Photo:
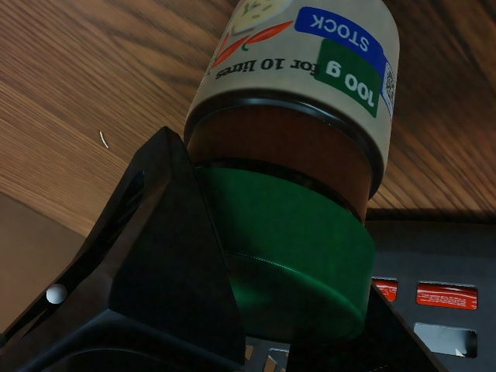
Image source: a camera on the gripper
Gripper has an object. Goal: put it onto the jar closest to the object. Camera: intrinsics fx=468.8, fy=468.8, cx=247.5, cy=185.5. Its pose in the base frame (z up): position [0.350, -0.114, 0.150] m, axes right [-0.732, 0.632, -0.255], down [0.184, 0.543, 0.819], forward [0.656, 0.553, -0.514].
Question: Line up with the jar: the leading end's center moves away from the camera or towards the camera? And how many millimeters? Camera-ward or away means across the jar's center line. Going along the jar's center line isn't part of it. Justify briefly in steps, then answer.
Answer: Leading end at [256, 236], jar at [264, 217]
Gap along the axis ≈ 8.0 mm
Pushed straight on, it lands at [262, 212]
Its miss has a component of 4.2 px towards the camera
Scale that way ≈ 1.56 px/mm
Offset = 4.2 / 1.56 = 2.7 mm
Answer: away, 2.7 mm
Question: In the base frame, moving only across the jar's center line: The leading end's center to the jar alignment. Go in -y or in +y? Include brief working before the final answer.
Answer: Move right ≈ 0.8 mm, along [-0.69, 0.73, 0.00]
Move away from the camera ≈ 2.7 mm, along [0.73, 0.69, 0.00]
y: 0.8 × 0.73 + 2.7 × 0.69 = 2.4 mm
Answer: +y
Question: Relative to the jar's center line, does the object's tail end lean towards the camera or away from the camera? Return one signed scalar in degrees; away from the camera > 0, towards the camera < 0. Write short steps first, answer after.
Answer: If it were straight, the object would be seen about 65° from end-on
It's seen about 65° from end-on
Its tail end leans 65 - 65 = 0°
Answer: 0
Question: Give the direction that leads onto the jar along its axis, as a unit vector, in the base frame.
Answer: [0.00, 0.00, -1.00]
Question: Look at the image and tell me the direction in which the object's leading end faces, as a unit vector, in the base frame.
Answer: [0.00, -0.01, -1.00]
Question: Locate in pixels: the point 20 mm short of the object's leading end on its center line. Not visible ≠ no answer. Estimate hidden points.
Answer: [238, 301]
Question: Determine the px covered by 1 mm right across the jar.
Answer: 3.3
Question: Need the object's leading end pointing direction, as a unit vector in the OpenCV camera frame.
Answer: [0.25, -0.82, 0.51]
